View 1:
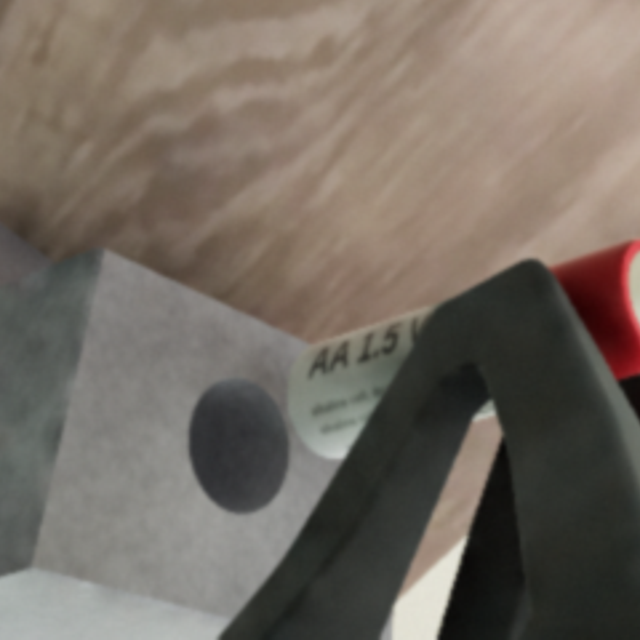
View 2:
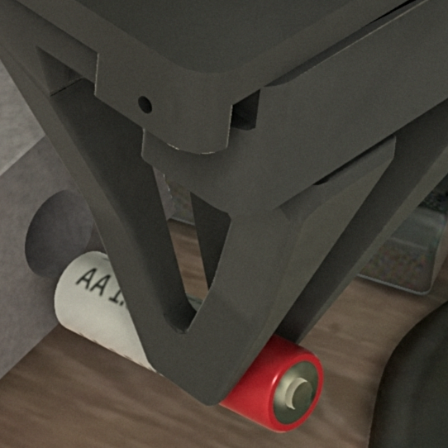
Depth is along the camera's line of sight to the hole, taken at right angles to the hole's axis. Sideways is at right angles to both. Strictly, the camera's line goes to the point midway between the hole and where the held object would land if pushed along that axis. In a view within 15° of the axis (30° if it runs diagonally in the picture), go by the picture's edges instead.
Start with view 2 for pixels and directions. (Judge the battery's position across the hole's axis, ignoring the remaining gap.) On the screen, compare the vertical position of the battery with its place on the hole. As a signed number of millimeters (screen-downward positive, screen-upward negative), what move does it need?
-6.8 mm

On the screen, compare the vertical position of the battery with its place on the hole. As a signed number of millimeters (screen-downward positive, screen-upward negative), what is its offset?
+6.8 mm
